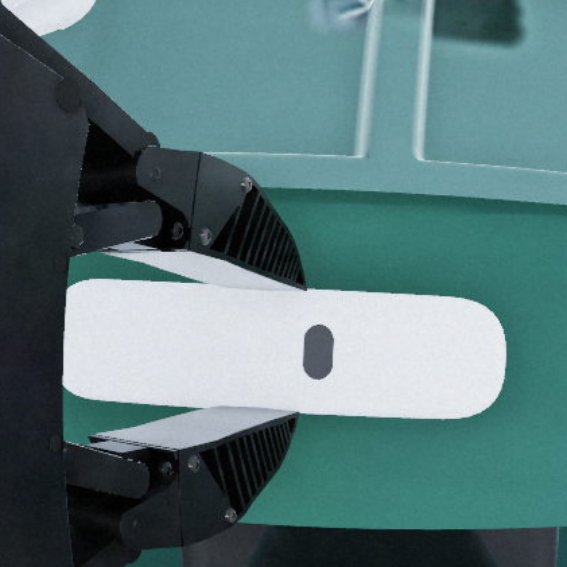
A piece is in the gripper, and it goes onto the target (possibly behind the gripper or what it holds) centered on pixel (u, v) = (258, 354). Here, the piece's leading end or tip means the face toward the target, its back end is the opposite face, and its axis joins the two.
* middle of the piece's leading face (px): (264, 348)
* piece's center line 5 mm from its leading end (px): (261, 348)
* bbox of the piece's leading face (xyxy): [54, 280, 503, 418]
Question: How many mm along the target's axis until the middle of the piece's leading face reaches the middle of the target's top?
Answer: Unclear when looking along the axis: probably 0 to 14 mm. A side view would help.
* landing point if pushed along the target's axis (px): (265, 348)
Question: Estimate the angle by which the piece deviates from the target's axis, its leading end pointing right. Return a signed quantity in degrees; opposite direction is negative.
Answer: +1
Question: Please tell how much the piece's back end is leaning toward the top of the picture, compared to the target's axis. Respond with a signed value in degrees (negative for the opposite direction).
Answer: +1
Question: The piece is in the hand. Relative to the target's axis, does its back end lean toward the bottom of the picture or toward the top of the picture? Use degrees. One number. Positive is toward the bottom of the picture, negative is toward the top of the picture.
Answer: -1
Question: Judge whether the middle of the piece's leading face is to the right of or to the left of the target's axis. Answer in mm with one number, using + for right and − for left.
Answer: +2.2
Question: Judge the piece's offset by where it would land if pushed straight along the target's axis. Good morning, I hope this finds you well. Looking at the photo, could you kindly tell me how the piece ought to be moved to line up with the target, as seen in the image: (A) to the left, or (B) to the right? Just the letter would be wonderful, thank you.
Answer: A
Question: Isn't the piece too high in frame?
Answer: Yes
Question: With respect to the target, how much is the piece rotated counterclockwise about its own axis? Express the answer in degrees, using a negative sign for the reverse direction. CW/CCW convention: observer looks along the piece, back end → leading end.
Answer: 0
